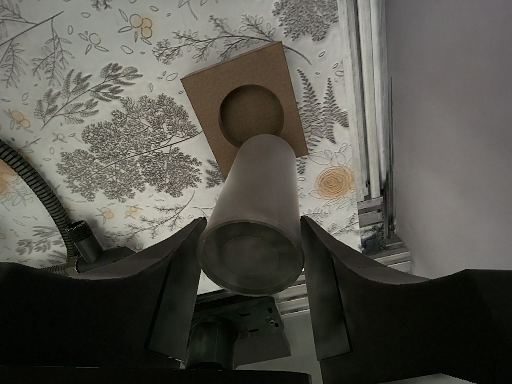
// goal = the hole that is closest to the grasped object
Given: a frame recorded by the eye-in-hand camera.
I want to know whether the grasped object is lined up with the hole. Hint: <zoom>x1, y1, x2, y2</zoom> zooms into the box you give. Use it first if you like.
<zoom>130, 50, 400, 320</zoom>
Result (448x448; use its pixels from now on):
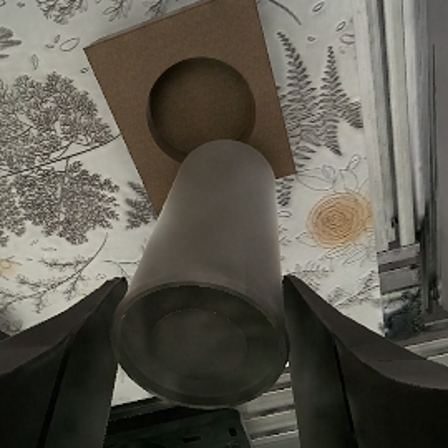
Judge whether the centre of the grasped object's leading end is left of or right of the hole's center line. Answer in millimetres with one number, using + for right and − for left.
7.7
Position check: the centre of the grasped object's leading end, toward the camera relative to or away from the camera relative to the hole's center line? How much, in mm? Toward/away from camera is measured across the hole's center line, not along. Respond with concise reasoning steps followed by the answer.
Leading end at (225, 186), hole at (201, 115)
Gap along the axis ≈ 7.3 mm
Pushed straight in, it lands at (225, 180)
Its miss has a component of 67.2 px away from the camera
Scale that way ≈ 1.91 px/mm
Offset = 67.2 / 1.91 = 35.2 mm
Final answer: away, 35.2 mm
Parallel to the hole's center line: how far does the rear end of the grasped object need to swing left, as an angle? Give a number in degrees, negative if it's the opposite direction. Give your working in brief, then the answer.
Leading end at (225, 186)
50 mm back along its center line: (217, 237)
If it were straight, that would be at (234, 236)
The difference has a component of 16.7 px left
At about 2.45 px/mm, that's 16.7 / 2.45 = 6.8 mm
Its rear end leans asin(6.8 / 50) = 8° that way, so its leading end points right
Final answer: -8
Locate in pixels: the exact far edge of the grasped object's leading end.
(230, 228)
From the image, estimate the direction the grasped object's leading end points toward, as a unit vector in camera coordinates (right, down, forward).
[0.10, -0.51, 0.85]
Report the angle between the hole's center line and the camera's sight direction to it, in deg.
15°
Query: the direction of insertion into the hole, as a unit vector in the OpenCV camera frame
[-0.03, -0.51, 0.86]
